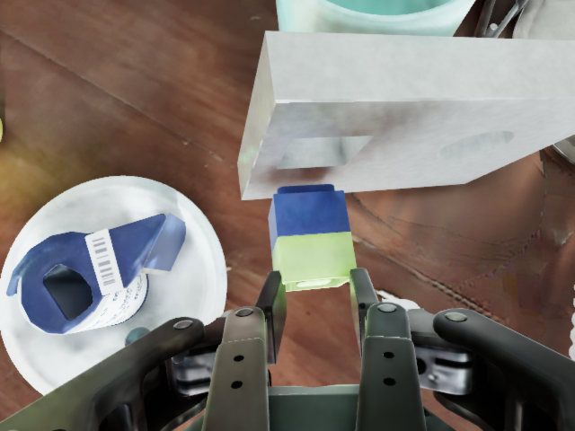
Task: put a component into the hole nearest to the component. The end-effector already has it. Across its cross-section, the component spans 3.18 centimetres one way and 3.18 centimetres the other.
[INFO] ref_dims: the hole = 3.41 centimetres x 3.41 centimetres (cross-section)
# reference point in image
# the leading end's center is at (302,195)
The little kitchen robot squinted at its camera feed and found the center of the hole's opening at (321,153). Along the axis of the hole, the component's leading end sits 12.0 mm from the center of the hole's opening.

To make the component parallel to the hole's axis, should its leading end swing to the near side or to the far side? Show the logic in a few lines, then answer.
If it were straight, the component would be seen about 76° from end-on
It's seen about 69° from end-on
Its tail end leans 76 - 69 = 7° to the near side, so its leading end points to the far side
=> Near side

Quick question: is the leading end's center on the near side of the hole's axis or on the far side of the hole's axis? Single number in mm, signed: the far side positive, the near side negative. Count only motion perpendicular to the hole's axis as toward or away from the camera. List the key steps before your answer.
Leading end at (302,195), hole at (321,153)
Gap along the axis ≈ 12.0 mm
Pushed straight in, it lands at (298,172)
Its miss has a component of 14.5 px to the far side
Scale that way ≈ 0.7 px/mm
Offset = 14.5 / 0.7 = 20.7 mm
=> 20.7

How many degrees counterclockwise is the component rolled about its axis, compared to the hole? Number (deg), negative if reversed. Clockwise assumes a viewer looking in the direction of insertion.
4

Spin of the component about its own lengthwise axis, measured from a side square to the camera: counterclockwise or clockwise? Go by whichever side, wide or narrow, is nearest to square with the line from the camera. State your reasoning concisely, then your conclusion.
Across its leading end, its midline runs from (274,197) to (328,194)
Square to the camera, that would run from (275,199) to (329,192)
So it's rolled about 12° clockwise
=> Clockwise

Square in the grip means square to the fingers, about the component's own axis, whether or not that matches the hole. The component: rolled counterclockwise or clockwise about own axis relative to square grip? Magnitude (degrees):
Clockwise, 14°
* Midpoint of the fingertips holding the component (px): (318,291)
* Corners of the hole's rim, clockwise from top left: (292,138), (374,135), (344,165), (276,169)
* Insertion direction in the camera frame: [-0.13, -0.97, 0.19]
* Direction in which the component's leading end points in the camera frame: [-0.11, -0.94, 0.31]
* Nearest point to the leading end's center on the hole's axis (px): (325,180)
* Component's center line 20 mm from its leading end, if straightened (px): (308,236)
